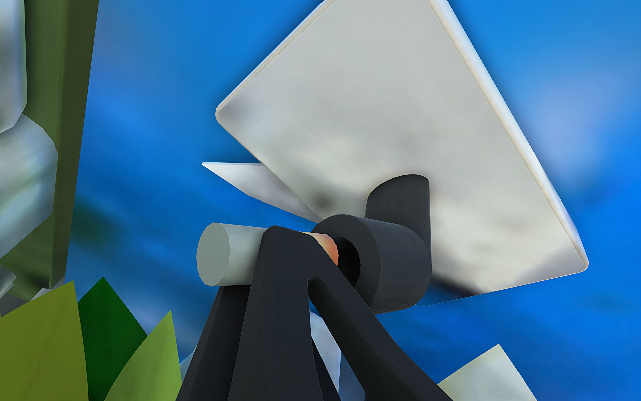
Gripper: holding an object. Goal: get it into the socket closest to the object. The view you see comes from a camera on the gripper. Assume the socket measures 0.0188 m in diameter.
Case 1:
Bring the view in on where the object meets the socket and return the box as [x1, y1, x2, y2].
[150, 111, 440, 401]
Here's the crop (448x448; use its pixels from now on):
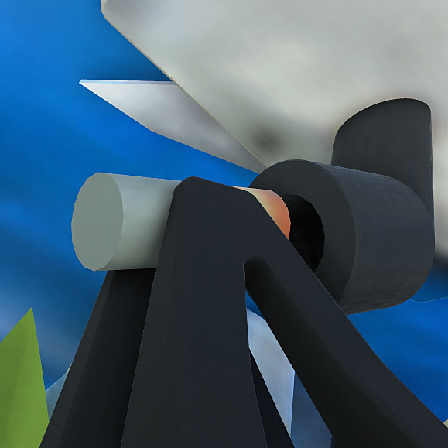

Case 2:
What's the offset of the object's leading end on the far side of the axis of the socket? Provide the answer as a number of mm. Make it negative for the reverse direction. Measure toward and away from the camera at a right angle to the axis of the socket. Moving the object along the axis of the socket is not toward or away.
-4

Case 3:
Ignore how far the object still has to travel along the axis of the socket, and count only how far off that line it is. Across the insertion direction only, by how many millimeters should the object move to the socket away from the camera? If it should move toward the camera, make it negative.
+4 mm
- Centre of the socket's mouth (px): x=288, y=238
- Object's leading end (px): x=262, y=225
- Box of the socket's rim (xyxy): [255, 194, 324, 284]
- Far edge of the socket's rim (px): x=255, y=237
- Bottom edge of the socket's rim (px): x=287, y=285
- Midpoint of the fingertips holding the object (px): x=186, y=211
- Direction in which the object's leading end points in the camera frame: [0.67, 0.14, 0.73]
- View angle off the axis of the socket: 39.5°
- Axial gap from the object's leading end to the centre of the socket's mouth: 12 mm
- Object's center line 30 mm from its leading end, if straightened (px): x=128, y=220
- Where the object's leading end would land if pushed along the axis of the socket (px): x=301, y=226
